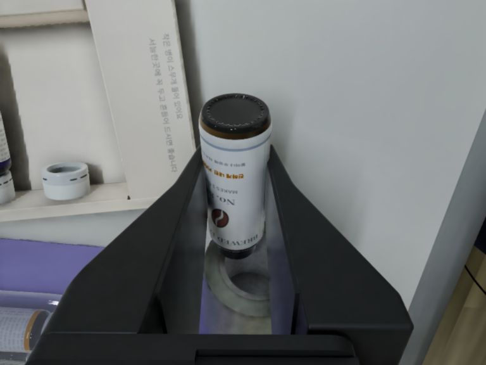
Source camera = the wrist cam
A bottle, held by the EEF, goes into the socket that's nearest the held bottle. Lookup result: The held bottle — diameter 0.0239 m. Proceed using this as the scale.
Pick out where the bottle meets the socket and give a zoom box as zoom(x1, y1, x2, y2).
zoom(60, 70, 330, 340)
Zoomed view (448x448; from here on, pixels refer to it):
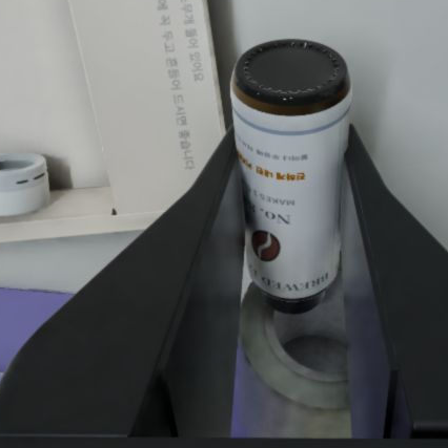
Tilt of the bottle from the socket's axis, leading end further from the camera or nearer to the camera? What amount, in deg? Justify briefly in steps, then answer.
If it were straight, the bottle would be seen about 31° from end-on
It's seen about 37° from end-on
Its back end leans 37 - 31 = 6° further from the camera, so its leading end points nearer to the camera
So: Nearer, 6°
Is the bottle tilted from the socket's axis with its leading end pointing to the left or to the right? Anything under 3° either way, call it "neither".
Right
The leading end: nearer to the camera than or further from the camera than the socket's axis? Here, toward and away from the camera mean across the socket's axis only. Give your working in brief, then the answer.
Leading end at (293, 287), socket at (327, 320)
Gap along the axis ≈ 6.0 mm
Pushed straight in, it lands at (291, 298)
Its miss has a component of 15.6 px further from the camera
Scale that way ≈ 3.19 px/mm
Offset = 15.6 / 3.19 = 4.9 mm
So: Further
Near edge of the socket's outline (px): (318, 371)
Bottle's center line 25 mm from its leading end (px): (292, 225)
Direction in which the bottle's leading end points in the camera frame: [-0.01, 0.73, 0.69]
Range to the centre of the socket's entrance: 16.4 cm
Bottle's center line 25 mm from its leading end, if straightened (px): (300, 234)
